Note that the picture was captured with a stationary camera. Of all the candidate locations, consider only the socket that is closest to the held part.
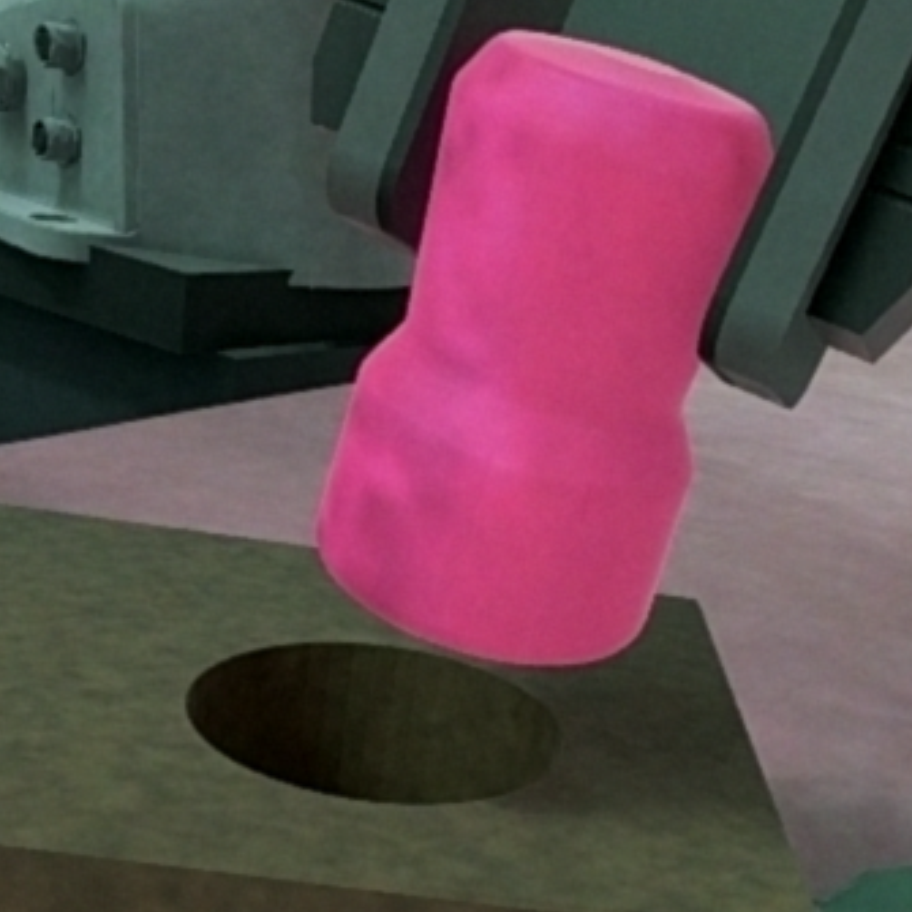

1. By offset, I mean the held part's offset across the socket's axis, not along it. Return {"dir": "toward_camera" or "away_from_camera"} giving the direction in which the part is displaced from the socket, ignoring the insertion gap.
{"dir": "toward_camera"}
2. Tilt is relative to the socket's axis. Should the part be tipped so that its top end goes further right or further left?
left
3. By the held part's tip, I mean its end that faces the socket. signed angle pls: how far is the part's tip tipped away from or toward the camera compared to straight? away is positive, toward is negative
+6°
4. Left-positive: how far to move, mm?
8.1 mm
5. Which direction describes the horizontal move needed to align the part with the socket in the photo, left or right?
Left
